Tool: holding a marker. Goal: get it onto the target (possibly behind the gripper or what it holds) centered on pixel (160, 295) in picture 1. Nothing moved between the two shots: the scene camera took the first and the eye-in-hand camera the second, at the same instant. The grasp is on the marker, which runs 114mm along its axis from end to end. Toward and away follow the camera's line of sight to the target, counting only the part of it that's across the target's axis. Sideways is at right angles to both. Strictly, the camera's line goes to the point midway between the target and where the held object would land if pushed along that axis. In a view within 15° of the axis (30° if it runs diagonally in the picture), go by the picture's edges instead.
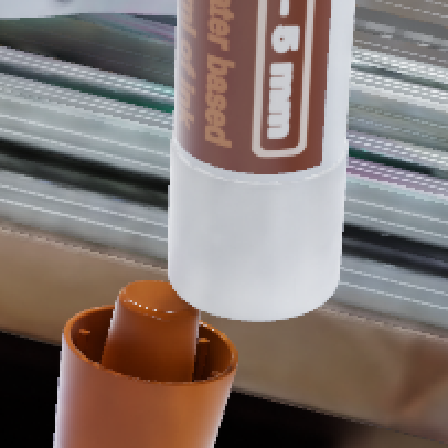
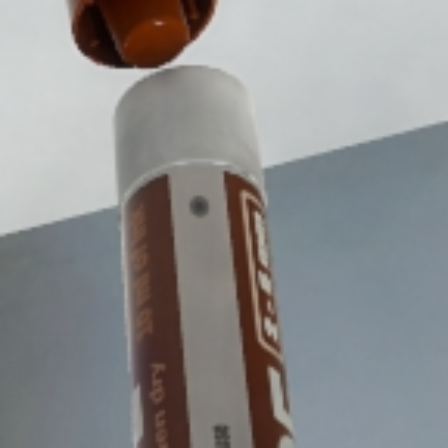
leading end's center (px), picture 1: x=253, y=275
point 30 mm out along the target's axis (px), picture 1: x=210, y=26
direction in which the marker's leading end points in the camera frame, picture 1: [-0.06, 0.88, 0.48]
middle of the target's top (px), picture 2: x=156, y=47
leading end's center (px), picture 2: x=183, y=116
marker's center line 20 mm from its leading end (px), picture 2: x=194, y=235
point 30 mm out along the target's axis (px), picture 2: x=221, y=235
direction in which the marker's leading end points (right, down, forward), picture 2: [0.02, -0.84, 0.55]
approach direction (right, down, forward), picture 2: [-0.18, -0.85, 0.50]
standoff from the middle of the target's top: 4 mm
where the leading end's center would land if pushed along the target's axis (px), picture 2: x=174, y=91
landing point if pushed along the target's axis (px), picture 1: x=245, y=313
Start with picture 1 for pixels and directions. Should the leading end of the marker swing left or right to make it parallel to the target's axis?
left
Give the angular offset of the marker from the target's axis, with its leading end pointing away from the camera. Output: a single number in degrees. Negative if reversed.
9
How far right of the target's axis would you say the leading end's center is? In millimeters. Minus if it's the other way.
9
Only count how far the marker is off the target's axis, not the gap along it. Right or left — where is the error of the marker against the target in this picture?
Right
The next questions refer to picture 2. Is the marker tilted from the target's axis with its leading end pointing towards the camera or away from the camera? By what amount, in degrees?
7° away
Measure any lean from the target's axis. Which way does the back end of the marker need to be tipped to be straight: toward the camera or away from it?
The back end needs to be tipped away from the camera.
